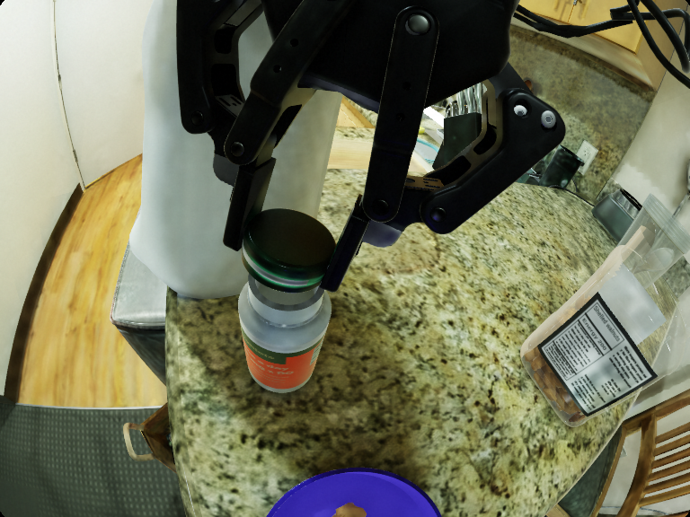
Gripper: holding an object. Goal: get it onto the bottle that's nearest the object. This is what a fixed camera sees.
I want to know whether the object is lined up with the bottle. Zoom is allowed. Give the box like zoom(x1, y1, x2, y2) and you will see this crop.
zoom(190, 190, 370, 370)
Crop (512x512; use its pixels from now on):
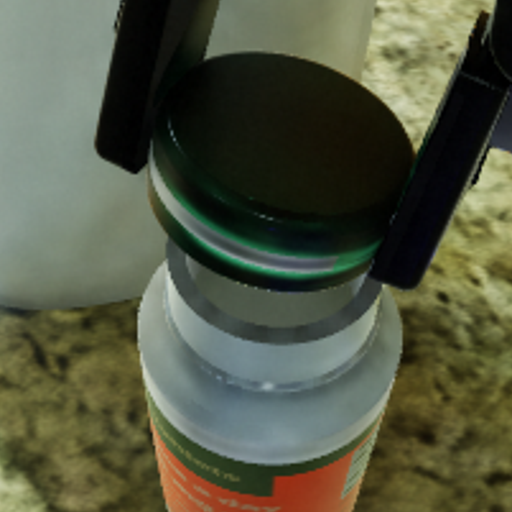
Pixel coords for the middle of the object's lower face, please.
(271,194)
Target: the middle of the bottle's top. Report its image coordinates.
(277,250)
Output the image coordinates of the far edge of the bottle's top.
(284,169)
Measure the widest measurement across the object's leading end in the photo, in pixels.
253
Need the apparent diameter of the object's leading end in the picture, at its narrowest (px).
171
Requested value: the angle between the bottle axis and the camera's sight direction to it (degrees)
39
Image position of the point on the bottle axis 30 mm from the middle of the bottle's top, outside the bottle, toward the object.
(291,116)
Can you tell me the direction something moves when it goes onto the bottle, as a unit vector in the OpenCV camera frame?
[-0.21, 0.68, 0.70]
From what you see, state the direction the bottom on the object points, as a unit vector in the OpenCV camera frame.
[-0.36, 0.71, 0.61]
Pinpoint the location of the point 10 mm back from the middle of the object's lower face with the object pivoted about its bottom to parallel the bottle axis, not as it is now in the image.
(275,148)
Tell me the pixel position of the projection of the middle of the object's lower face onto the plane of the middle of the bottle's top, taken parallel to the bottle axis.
(266,249)
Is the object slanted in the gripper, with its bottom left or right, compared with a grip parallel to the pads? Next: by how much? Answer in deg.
0 deg
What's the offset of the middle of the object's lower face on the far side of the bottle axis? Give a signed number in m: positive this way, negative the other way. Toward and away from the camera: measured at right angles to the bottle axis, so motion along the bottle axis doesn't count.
-0.0001
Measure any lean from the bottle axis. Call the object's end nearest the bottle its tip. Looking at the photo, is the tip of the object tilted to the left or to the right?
To the left.
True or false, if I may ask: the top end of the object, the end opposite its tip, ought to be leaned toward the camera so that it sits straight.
True
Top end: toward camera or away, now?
away
